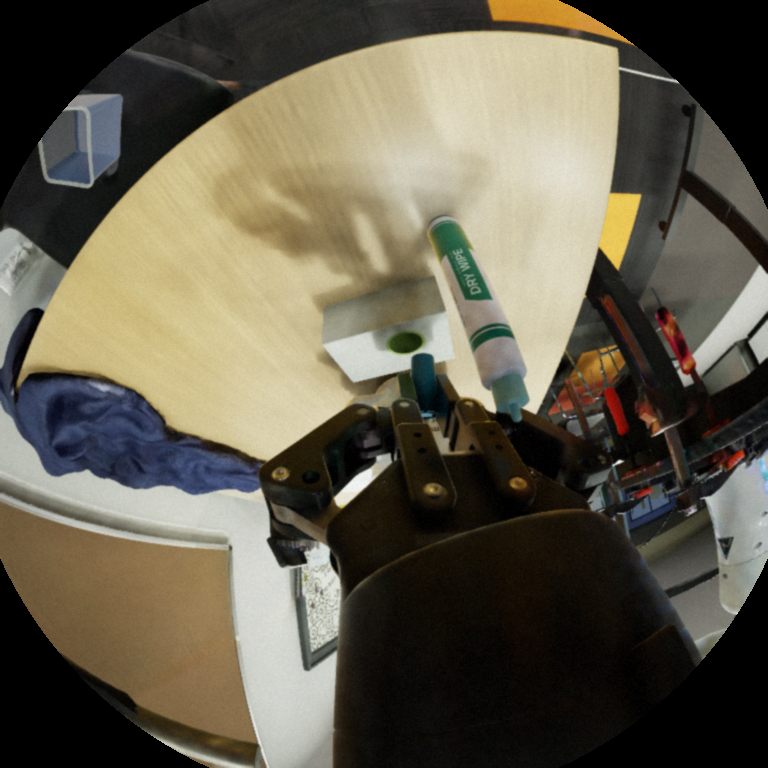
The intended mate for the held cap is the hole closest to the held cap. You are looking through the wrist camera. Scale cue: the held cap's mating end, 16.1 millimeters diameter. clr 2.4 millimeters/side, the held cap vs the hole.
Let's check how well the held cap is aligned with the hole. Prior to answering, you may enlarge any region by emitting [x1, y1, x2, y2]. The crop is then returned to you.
[340, 300, 480, 440]
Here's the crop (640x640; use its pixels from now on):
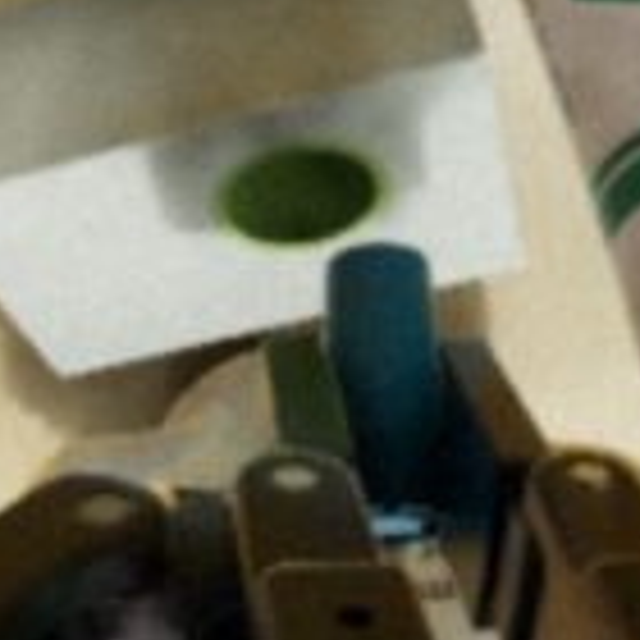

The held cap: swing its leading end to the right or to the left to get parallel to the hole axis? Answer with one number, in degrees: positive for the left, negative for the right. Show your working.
Leading end at (377, 264)
30 mm back along its center line: (384, 485)
If it were straight, that would be at (417, 471)
The difference has a component of 34.6 px to the left
At about 8.25 px/mm, that's 34.6 / 8.25 = 4.2 mm
Its back end leans asin(4.2 / 30) = 8° that way, so its leading end points to the right
=> +8

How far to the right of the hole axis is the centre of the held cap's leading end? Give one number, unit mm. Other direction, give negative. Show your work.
Leading end at (377, 264), hole at (301, 199)
Gap along the axis ≈ 11.1 mm
Pushed straight in, it lands at (364, 197)
Its miss has a component of 62.0 px to the right
Scale that way ≈ 7.42 px/mm
Offset = 62.0 / 7.42 = 8.4 mm
=> +8.4

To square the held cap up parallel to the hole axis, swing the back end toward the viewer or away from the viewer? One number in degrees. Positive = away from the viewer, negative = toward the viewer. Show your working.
If it were straight, the held cap would be seen about 57° from end-on
It's seen about 64° from end-on
Its back end leans 64 - 57 = 7° away from the viewer, so its leading end points toward the viewer
=> -7
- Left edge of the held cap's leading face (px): (324, 267)
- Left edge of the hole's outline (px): (225, 213)
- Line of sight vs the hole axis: 53 degrees
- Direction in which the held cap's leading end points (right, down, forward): [0.02, -0.93, 0.36]
